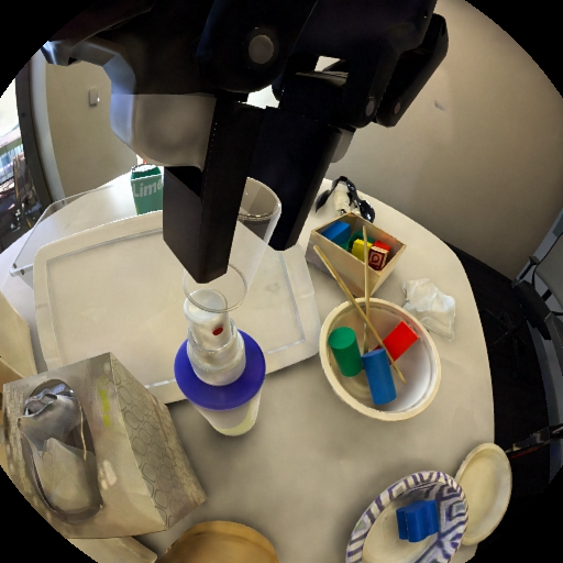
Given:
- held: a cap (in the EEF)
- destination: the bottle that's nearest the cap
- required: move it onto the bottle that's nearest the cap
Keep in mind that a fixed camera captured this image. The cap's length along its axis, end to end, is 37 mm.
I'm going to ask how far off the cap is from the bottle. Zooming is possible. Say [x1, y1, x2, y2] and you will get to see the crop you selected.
[170, 230, 290, 350]
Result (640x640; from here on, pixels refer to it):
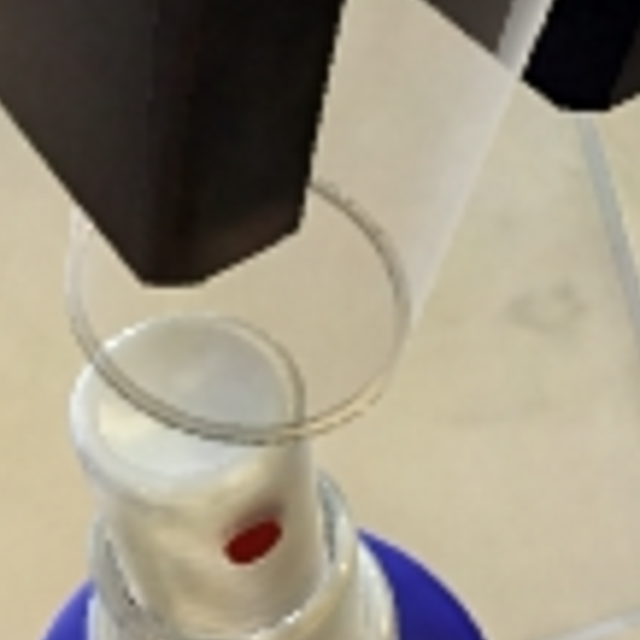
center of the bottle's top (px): (185, 396)
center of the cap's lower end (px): (240, 291)
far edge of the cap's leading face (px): (225, 159)
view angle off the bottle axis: 39°
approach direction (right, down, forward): [-0.13, 0.69, 0.71]
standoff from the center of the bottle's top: 5.0 mm
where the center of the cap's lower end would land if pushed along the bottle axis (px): (245, 341)
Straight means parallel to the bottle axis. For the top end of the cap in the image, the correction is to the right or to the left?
left
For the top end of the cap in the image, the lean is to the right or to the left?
right
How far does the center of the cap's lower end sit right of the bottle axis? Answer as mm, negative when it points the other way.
4.6
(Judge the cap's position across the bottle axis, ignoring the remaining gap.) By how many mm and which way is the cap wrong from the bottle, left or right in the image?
4.6 mm right
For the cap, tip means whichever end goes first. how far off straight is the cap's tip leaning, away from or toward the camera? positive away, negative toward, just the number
+8°
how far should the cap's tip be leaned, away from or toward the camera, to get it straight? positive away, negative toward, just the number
-8°
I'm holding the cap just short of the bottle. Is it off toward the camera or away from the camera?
It's off away from the camera.
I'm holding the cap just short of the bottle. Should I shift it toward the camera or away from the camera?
I should shift it toward the camera.
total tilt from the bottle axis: 14°
